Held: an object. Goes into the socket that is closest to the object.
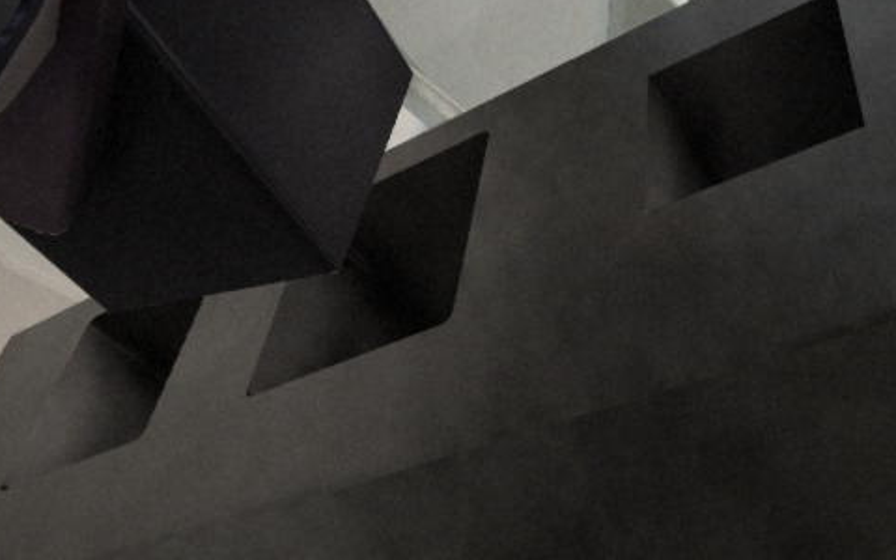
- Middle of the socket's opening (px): x=371, y=258
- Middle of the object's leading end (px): x=270, y=191
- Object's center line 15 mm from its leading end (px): x=195, y=102
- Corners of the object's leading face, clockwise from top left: x=214, y=127, x=418, y=73, x=344, y=276, x=108, y=318
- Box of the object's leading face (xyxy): [108, 73, 418, 318]
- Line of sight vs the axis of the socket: 62°
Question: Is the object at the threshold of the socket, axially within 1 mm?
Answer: No
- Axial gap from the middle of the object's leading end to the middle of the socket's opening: 23.0 mm
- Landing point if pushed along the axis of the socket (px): x=389, y=298
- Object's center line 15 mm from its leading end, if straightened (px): x=178, y=108
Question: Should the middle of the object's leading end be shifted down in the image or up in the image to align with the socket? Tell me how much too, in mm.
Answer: 2.4 mm up
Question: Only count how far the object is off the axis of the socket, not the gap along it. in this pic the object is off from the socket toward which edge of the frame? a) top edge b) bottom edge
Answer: b
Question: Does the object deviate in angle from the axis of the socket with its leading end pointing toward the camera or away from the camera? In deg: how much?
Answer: 8° away
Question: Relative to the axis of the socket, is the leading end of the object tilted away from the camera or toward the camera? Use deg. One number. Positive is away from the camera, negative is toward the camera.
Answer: +8
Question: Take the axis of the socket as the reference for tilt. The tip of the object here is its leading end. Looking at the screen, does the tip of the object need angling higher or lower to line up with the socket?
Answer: Higher
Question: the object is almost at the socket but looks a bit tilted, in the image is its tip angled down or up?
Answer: its tip is angled down.
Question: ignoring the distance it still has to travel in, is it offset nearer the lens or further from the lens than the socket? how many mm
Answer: nearer the lens, 11.6 mm
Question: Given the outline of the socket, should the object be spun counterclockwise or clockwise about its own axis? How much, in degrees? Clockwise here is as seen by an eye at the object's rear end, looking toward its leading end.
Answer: 4° counterclockwise
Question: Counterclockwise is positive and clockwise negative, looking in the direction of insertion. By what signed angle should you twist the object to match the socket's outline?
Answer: +4°
